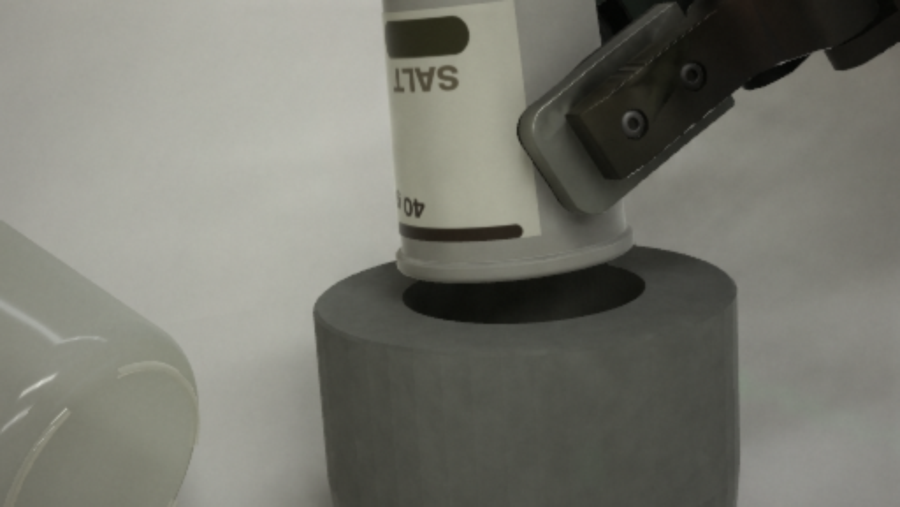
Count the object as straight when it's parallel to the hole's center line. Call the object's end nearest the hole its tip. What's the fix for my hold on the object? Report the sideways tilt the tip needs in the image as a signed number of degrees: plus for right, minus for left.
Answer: -3°
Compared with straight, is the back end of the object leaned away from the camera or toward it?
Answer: Away from the camera
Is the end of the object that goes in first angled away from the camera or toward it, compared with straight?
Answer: toward
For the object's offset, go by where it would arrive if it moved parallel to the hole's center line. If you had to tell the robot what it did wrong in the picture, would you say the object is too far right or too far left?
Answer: I'd say it's too far left.
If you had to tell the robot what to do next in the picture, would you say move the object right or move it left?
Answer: I'd say move it right.
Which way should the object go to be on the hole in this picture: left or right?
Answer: right
